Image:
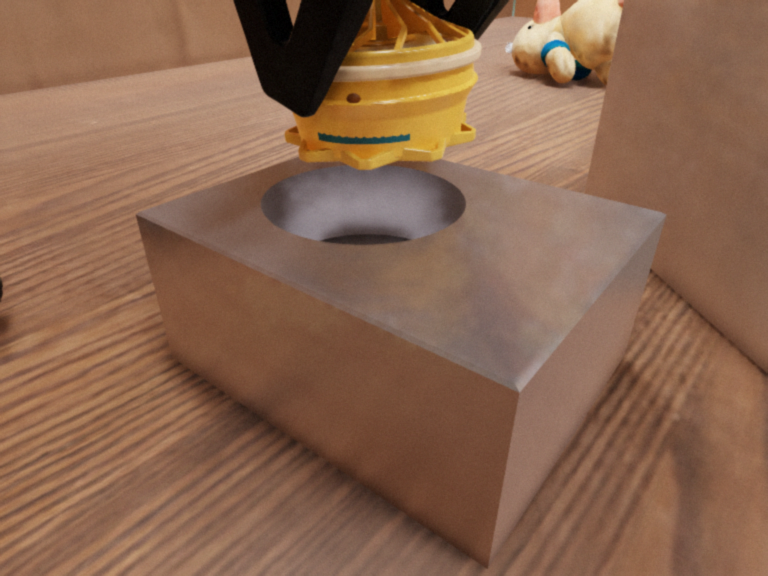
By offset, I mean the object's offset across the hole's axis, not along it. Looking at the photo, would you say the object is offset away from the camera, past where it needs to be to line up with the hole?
Yes
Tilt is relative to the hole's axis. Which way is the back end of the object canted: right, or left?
It's canted left.
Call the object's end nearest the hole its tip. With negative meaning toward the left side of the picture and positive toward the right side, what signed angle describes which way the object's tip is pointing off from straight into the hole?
+4°
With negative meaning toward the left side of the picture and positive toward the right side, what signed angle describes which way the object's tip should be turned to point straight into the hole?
-4°
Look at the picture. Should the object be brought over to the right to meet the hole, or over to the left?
left
